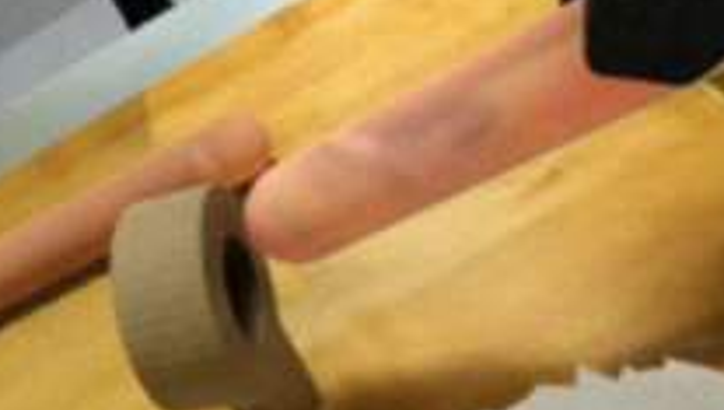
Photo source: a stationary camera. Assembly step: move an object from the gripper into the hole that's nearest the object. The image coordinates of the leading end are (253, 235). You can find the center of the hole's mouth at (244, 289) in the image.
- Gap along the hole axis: 2 mm
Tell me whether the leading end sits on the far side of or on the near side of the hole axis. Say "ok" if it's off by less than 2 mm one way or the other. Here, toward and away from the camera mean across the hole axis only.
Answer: Far side
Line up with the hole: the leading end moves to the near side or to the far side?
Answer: Near side
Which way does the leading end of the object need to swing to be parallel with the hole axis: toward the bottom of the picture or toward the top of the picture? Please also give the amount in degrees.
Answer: 11.5° up
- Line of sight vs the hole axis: 72.8°
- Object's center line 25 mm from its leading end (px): (372, 174)
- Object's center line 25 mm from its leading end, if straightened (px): (388, 201)
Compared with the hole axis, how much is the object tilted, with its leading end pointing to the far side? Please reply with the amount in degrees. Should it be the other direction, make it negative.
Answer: 11.0
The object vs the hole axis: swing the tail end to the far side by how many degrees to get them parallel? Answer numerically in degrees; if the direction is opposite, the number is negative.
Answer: 11.0
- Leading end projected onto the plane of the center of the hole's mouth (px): (244, 237)
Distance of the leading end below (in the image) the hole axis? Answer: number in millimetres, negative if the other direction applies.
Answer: -9
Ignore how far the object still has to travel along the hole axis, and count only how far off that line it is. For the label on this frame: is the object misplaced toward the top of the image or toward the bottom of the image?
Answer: Top
